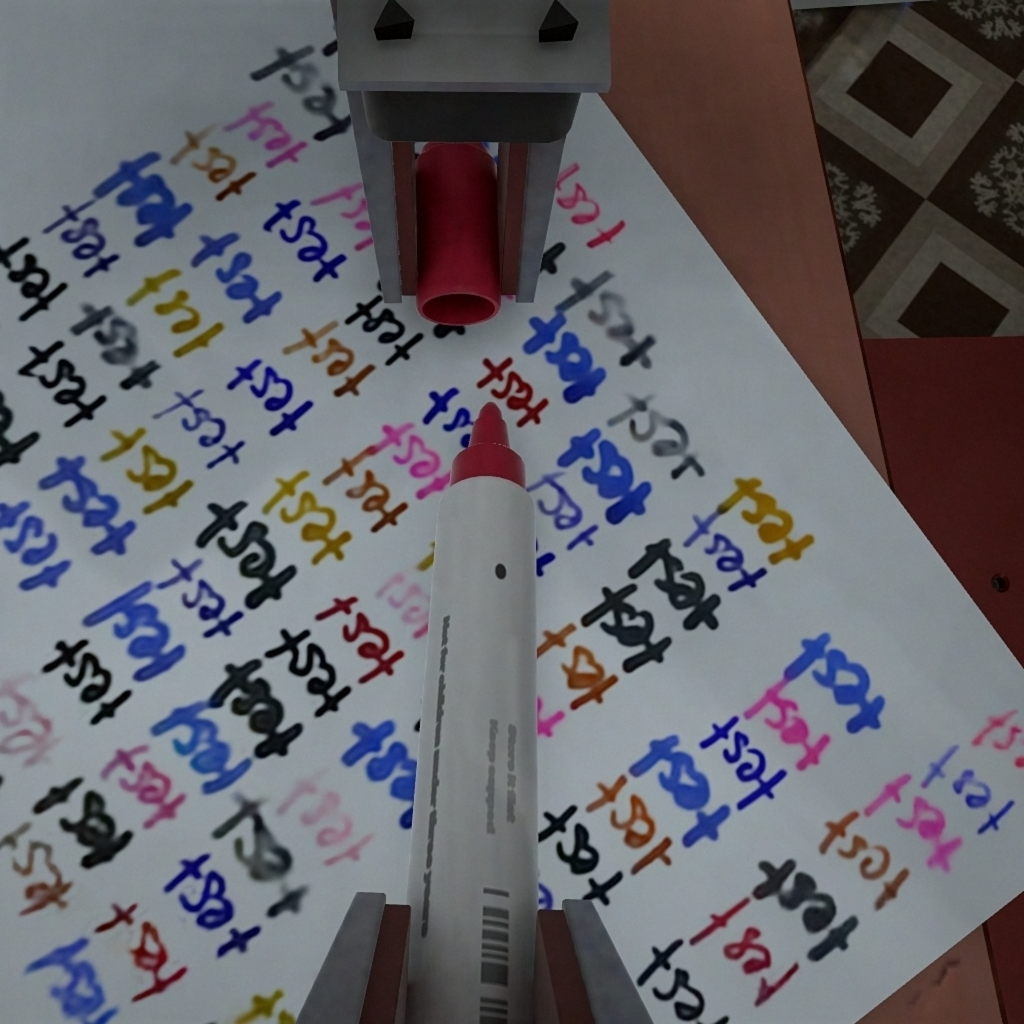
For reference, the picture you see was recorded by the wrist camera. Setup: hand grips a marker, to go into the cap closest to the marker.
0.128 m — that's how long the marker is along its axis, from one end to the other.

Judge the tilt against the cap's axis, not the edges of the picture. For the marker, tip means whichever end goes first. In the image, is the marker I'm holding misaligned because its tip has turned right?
Yes
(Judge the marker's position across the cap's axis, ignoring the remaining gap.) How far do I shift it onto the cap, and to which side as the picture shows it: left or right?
6 mm to the left
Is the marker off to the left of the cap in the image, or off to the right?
It's off to the right.
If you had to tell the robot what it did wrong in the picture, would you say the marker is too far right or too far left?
I'd say it's too far right.
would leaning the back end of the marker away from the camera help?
yes
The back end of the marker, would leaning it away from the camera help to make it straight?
Yes
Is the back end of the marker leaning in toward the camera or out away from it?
toward
